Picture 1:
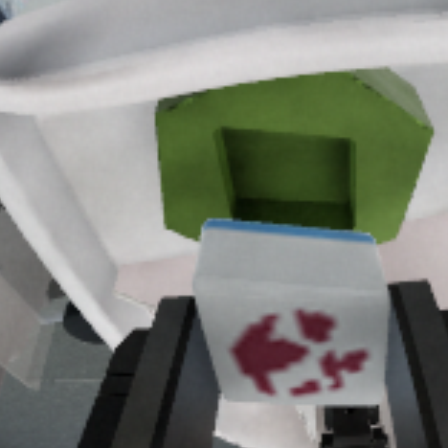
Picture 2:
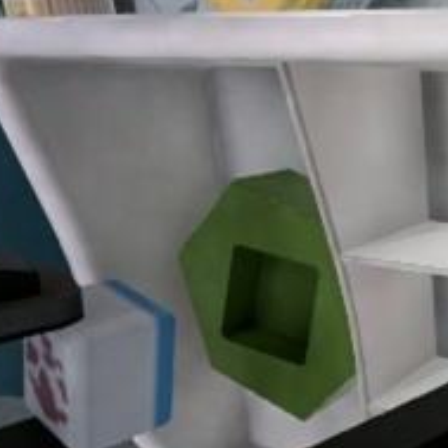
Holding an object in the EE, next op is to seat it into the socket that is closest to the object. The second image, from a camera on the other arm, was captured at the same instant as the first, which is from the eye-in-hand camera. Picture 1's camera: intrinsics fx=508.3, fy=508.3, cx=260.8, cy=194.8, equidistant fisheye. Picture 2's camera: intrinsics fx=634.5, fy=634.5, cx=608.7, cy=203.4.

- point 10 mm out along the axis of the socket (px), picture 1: (292, 213)
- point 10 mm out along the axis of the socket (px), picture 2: (236, 317)
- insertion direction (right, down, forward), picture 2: [0.35, -0.20, 0.92]
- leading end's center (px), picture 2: (145, 347)
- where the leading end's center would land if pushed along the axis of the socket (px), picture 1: (289, 174)
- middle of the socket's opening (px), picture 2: (267, 304)
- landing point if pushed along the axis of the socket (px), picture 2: (259, 302)
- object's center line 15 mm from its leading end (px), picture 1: (298, 340)

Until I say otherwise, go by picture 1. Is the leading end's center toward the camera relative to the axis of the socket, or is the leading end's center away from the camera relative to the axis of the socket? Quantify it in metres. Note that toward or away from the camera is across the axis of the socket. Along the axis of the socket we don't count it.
toward, 0.0032 m

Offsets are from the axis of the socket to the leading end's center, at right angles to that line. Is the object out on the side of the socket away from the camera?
No
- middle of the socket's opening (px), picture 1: (290, 184)
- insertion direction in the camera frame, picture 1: [0.00, -0.68, 0.73]
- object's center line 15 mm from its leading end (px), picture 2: (69, 370)
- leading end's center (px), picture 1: (295, 283)

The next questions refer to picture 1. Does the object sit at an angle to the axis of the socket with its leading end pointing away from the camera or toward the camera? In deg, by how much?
away, 12.1°

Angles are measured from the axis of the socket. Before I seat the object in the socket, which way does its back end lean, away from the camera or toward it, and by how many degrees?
Toward the camera, by 12.1 degrees.
